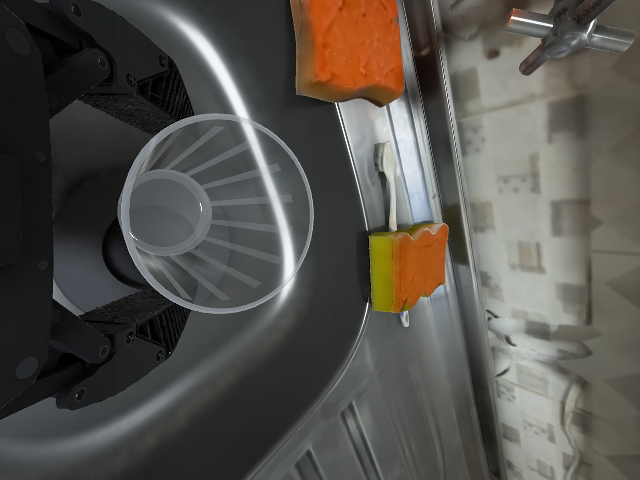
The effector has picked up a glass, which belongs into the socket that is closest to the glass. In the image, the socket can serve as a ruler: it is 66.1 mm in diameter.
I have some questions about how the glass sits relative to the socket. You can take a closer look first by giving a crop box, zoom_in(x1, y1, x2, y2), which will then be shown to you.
zoom_in(0, 100, 260, 360)
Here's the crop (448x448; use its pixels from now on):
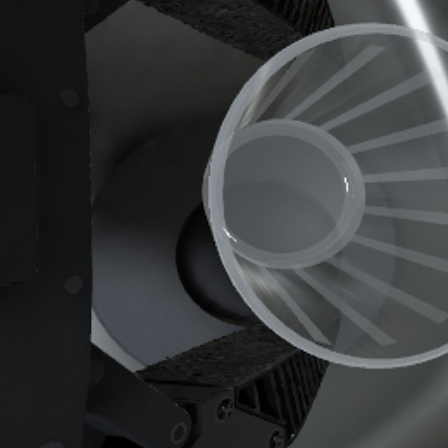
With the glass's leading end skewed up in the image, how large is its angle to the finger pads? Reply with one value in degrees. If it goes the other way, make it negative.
0
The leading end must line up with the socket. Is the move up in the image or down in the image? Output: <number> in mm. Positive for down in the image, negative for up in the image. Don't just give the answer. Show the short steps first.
Leading end at (284, 194), socket at (266, 254)
Gap along the axis ≈ 0.7 mm
Pushed straight in, it lands at (284, 194)
Its miss has a component of 58.9 px up in the image
Scale that way ≈ 2.21 px/mm
Offset = 58.9 / 2.21 = 26.7 mm
Answer: 26.7
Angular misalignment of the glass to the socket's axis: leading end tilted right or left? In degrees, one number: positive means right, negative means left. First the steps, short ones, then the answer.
Leading end at (284, 194)
50 mm back along its center line: (318, 196)
If it were straight, that would be at (317, 194)
The difference has a component of 0.9 px right
At about 2.77 px/mm, that's 0.9 / 2.77 = 0.3 mm
Its rear end leans asin(0.3 / 50) = 0° that way
Answer: 0
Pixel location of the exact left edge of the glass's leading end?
(205, 194)
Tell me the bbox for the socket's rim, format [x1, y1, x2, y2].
[175, 180, 341, 327]
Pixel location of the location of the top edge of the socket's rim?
(262, 180)
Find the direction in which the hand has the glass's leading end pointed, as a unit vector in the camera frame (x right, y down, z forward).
[-0.65, -0.08, 0.76]
